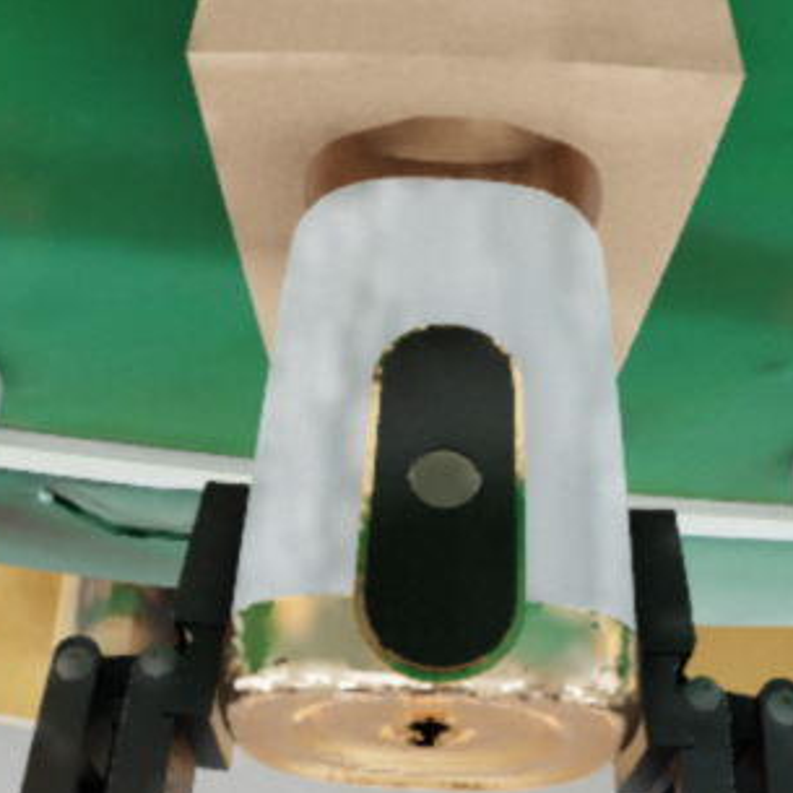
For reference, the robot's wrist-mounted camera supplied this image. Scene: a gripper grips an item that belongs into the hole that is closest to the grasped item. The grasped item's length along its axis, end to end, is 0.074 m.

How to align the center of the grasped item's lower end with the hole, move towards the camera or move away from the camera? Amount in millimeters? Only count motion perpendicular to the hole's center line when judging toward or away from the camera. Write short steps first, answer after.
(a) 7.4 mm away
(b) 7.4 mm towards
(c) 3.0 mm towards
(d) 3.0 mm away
Leading end at (444, 286), hole at (451, 219)
Gap along the axis ≈ 18.0 mm
Pushed straight in, it lands at (447, 194)
Its miss has a component of 24.5 px towards the camera
Scale that way ≈ 3.29 px/mm
Offset = 24.5 / 3.29 = 7.4 mm
So: a

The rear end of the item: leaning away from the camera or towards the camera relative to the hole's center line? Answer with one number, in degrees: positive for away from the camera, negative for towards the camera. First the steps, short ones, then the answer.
If it were straight, the item would be seen about 60° from end-on
It's seen about 48° from end-on
Its rear end leans 60 - 48 = 12° towards the camera, so its leading end points away from the camera
So: -12

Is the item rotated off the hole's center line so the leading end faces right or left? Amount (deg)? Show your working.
Leading end at (444, 286)
50 mm back along its center line: (434, 572)
If it were straight, that would be at (433, 595)
The difference has a component of 0.1 px left
At about 7.36 px/mm, that's 0.1 / 7.36 = 0.0 mm
Its rear end leans asin(0.0 / 50) = 0° that way
So: 0 degrees

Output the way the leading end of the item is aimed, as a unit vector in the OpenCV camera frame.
[0.06, -0.79, 0.61]

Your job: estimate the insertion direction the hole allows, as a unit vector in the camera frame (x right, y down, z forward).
[0.06, -0.89, 0.44]

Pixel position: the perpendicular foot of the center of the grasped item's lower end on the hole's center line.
(449, 308)

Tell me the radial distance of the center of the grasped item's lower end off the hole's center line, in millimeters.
7.5 mm
